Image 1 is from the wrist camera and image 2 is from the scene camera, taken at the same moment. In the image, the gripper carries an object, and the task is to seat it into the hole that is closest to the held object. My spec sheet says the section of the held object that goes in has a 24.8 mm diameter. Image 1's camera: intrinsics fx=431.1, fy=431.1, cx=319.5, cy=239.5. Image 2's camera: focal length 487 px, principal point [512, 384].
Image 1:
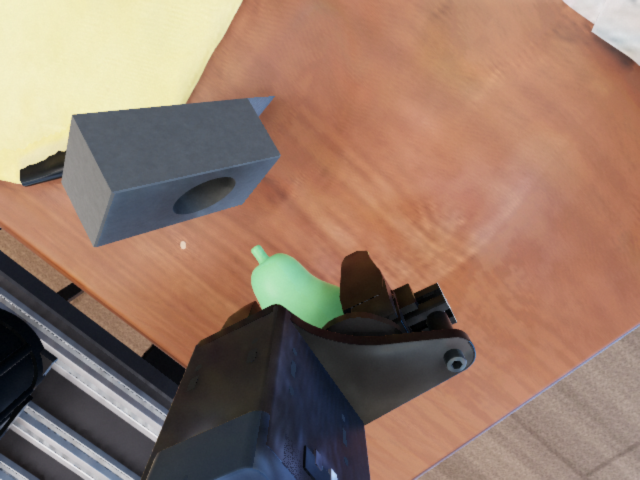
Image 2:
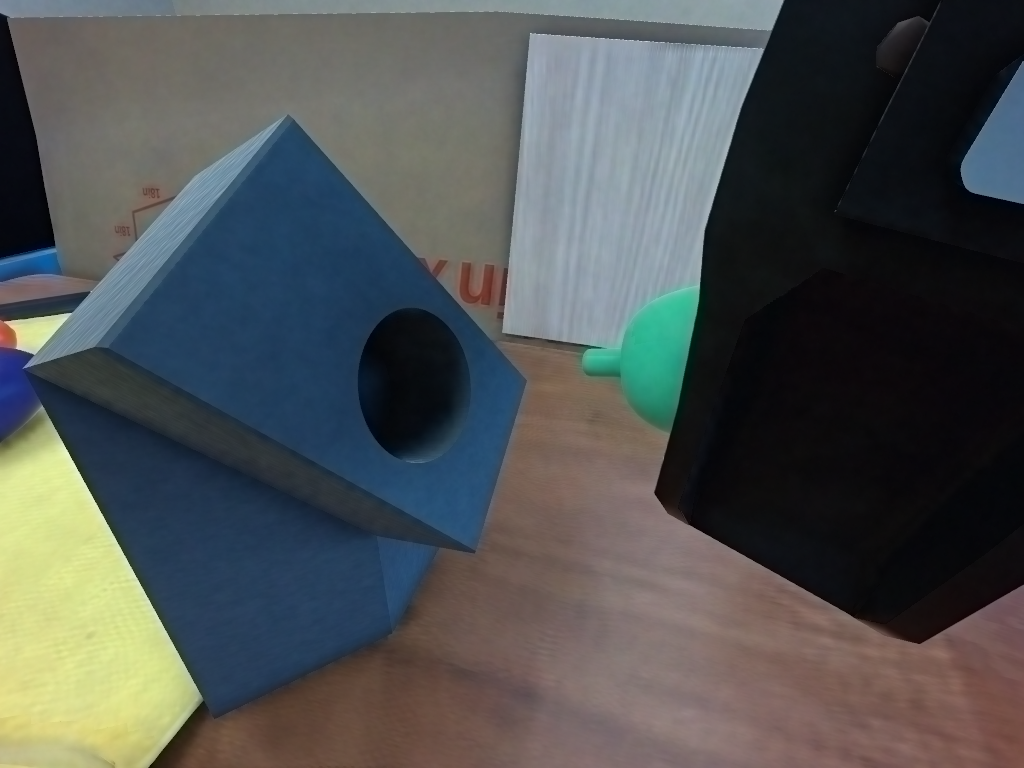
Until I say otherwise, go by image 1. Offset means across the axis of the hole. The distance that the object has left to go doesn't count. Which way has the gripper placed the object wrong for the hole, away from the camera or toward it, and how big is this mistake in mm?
Toward the camera, 1.9 mm.
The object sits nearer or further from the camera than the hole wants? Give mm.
Nearer, 1.9 mm.
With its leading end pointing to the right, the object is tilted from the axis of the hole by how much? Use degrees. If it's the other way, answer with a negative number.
-6
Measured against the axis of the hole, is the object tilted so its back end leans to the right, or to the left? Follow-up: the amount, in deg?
6 degrees right
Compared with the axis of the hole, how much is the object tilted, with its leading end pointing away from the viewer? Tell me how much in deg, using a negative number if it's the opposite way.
-5
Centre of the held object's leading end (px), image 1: [254, 247]
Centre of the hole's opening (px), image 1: [204, 196]
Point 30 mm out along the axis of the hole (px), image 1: [240, 260]
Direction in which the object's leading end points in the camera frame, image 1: [-0.58, -0.81, 0.03]
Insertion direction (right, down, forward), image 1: [-0.50, -0.86, 0.14]
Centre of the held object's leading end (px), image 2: [585, 362]
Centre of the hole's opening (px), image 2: [421, 384]
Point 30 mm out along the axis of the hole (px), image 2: [572, 372]
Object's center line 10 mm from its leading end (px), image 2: [649, 363]
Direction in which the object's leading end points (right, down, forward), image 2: [-0.88, -0.03, 0.47]
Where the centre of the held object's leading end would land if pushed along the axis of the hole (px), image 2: [449, 375]
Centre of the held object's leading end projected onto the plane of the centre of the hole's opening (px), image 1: [220, 186]
